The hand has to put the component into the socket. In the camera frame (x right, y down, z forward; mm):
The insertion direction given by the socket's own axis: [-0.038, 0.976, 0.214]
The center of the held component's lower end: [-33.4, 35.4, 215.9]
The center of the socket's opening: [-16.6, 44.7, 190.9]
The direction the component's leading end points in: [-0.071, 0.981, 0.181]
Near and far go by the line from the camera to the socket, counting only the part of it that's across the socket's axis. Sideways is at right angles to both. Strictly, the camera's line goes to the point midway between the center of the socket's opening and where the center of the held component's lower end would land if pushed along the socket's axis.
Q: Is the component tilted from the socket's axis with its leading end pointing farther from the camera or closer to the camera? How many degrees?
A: closer, 1.7°
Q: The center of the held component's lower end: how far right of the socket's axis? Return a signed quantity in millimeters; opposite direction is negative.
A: -13.8
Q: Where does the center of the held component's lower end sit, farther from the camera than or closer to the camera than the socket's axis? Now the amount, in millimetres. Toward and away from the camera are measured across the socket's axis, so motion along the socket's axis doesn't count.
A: farther, 28.1 mm
